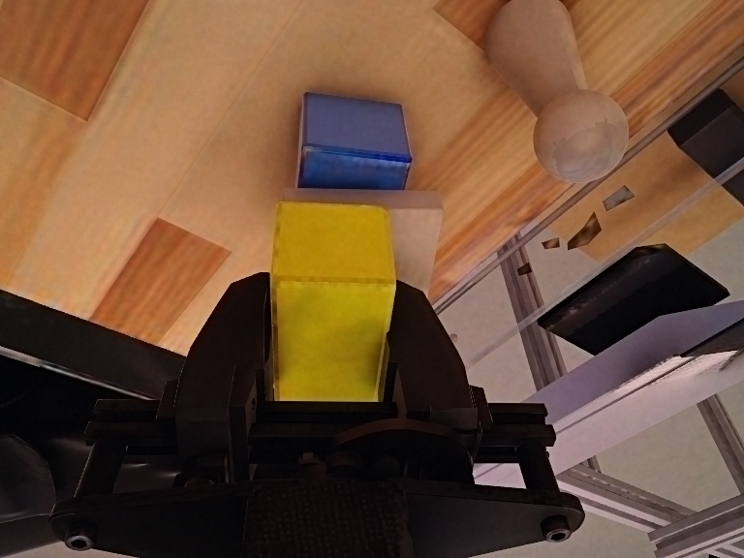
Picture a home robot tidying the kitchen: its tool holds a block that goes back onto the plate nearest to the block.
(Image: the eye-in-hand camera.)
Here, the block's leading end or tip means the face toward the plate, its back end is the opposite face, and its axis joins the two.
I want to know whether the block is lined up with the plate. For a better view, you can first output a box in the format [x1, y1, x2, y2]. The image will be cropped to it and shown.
[140, 130, 520, 510]
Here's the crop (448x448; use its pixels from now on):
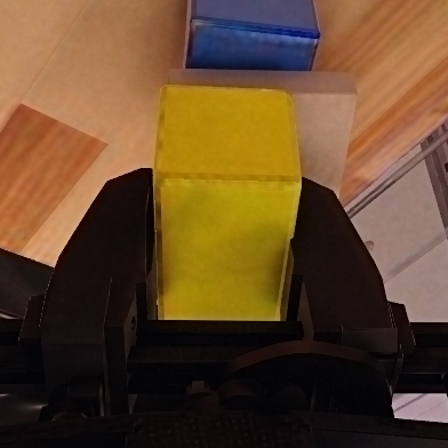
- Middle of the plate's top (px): [258, 165]
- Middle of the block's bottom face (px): [222, 184]
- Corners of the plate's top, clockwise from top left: [165, 90], [360, 94], [334, 226], [171, 225]
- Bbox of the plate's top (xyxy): [165, 90, 360, 226]
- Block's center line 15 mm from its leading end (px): [221, 231]
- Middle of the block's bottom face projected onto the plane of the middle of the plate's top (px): [221, 170]
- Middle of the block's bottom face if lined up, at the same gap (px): [259, 178]
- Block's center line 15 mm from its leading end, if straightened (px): [222, 231]
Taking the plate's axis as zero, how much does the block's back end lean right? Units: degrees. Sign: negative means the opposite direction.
-0.5
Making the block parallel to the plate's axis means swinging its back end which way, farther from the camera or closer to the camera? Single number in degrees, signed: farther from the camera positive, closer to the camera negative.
0.8
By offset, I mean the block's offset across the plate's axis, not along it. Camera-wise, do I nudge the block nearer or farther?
nearer
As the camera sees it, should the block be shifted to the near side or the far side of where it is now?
the near side
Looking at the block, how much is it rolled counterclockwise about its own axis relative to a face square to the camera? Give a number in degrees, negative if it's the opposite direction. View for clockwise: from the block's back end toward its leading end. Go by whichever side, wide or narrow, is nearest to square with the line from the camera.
-2.1
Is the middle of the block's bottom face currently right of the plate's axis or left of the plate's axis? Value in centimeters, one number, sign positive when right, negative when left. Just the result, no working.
-0.9
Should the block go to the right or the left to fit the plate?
It should go to the right.
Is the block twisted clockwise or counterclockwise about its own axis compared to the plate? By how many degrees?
1.1° clockwise
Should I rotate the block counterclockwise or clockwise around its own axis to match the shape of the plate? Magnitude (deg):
1.1° counterclockwise
